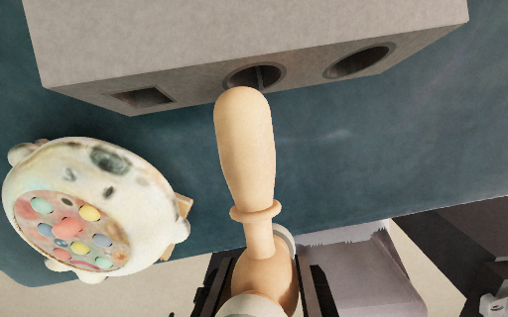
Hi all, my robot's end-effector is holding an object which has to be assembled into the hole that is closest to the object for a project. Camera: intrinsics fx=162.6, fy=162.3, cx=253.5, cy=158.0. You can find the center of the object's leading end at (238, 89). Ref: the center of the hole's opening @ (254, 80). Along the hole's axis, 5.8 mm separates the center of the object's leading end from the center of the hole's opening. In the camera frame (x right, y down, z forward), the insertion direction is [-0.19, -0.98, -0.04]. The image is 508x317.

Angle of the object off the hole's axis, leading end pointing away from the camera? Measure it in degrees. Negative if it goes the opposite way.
0
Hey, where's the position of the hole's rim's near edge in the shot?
(253, 66)
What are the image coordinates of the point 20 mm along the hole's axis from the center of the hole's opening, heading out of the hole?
(261, 115)
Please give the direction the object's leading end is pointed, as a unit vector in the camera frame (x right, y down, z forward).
[-0.14, -0.99, -0.04]
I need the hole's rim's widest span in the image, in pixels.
55 px
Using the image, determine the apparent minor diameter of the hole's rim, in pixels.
24 px
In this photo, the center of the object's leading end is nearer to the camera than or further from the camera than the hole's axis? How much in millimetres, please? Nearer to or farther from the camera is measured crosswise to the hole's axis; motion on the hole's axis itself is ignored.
Nearer, 6.6 mm
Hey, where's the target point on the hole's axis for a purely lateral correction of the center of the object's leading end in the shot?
(256, 90)
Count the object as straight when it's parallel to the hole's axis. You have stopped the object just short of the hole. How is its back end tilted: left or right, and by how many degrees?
Left, 3°
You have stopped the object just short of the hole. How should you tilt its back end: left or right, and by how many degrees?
Right, 3°
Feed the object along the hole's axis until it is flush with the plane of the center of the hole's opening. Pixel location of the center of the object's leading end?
(236, 78)
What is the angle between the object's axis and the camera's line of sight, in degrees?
69°
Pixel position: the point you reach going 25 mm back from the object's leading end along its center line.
(245, 136)
